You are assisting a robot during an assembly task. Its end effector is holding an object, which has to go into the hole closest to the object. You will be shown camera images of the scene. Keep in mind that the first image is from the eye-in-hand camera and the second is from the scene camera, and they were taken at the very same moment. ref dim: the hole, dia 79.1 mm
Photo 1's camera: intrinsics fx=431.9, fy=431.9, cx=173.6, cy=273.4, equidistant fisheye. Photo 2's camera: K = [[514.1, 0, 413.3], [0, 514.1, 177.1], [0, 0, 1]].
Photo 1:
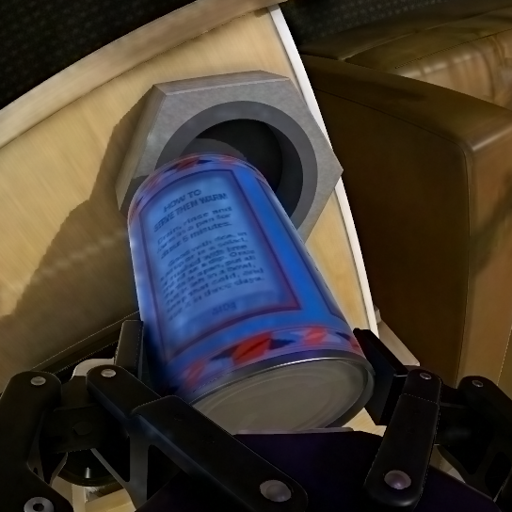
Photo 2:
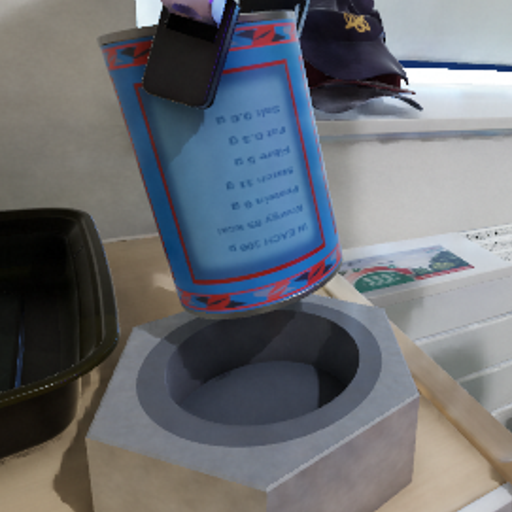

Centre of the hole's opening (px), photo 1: (239,188)
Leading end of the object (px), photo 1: (201,216)
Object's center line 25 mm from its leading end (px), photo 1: (212,249)
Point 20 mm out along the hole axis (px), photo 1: (251,201)
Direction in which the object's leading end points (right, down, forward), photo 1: [-0.17, -0.69, 0.70]
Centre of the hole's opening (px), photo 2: (266,357)
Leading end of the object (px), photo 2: (264,275)
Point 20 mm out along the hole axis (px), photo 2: (266,316)
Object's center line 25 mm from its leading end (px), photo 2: (252,225)
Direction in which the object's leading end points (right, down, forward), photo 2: [0.15, 0.95, 0.28]
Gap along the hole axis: 24.8 mm
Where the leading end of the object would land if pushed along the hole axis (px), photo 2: (264,322)
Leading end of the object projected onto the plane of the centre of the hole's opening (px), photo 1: (190,198)

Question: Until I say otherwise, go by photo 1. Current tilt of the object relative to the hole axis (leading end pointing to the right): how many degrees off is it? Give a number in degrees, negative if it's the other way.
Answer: 1

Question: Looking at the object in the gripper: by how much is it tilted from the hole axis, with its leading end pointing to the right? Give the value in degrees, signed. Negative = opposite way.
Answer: 1

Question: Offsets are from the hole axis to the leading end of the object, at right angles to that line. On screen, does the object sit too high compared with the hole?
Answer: No

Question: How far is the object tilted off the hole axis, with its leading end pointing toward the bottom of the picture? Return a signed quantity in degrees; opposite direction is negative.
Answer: -13

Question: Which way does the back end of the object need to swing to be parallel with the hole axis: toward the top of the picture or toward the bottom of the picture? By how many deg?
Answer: Up, 13°
